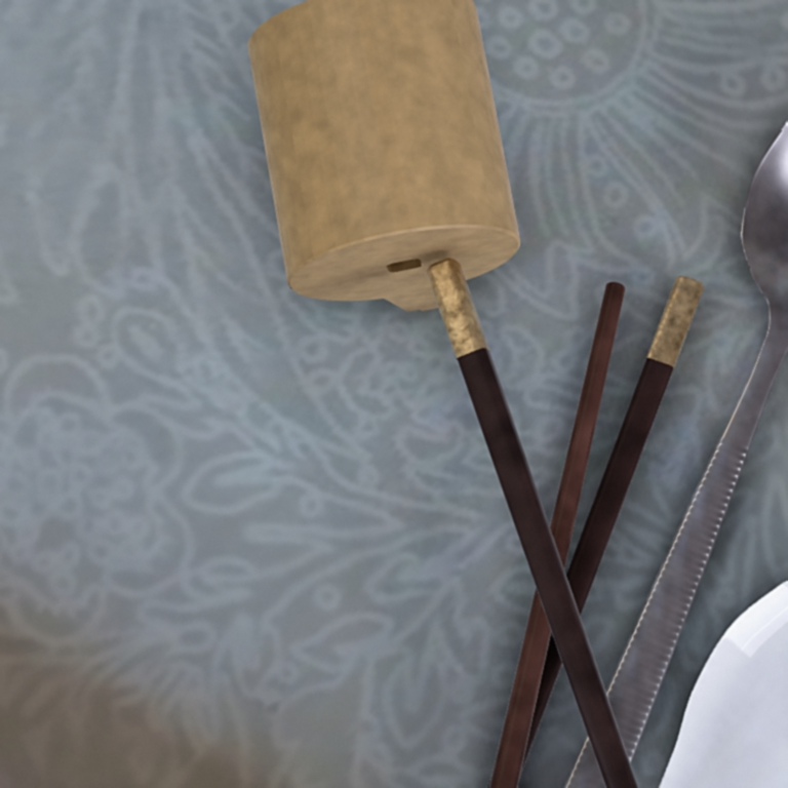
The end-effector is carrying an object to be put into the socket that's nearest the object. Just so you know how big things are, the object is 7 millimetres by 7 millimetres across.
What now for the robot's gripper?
Tilt the object's rear end 8° to the left, pivoting on its leading end. Roll it 8° clockwise, as seen from its rear end. Move the object 8.2 mm to the left and 5.1 mm away from the viewer. Then guide it straight in.
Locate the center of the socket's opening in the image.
(404, 265)
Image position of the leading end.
(441, 263)
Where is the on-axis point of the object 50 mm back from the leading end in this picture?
(514, 474)
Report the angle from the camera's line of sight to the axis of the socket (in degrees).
75°
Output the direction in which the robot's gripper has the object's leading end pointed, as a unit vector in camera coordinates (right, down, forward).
[-0.31, -0.92, 0.24]
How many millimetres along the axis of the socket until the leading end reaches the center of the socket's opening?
2.5 mm
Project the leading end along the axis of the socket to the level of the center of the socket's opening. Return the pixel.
(439, 252)
